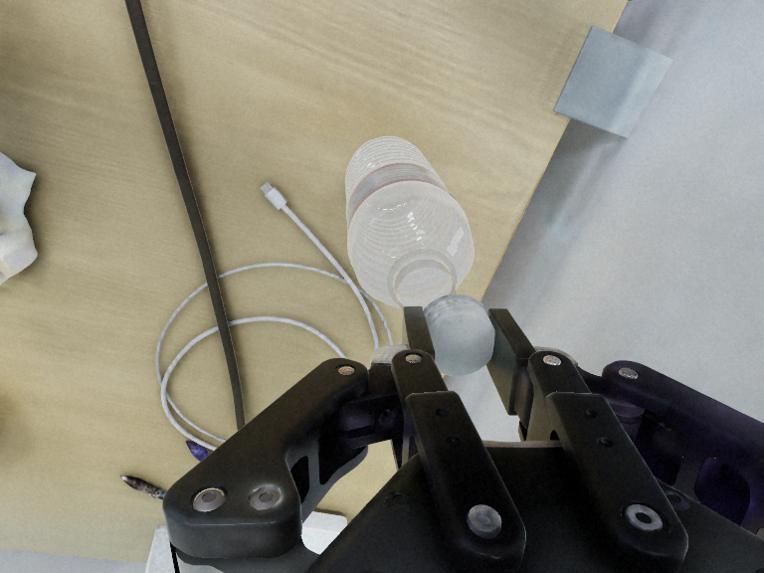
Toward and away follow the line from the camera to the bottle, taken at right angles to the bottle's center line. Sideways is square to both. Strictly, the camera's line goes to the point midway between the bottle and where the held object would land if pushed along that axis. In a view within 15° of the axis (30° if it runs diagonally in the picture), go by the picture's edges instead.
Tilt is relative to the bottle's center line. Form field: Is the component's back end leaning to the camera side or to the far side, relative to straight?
The back end leans 8° to the camera side.
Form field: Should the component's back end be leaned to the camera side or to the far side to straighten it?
The back end should be leaned 8° to the far side.
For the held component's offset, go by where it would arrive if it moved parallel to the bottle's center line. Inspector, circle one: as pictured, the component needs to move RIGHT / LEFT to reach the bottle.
Left
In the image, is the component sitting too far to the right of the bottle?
Yes
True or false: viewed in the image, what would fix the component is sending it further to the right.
False
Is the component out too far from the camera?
Yes
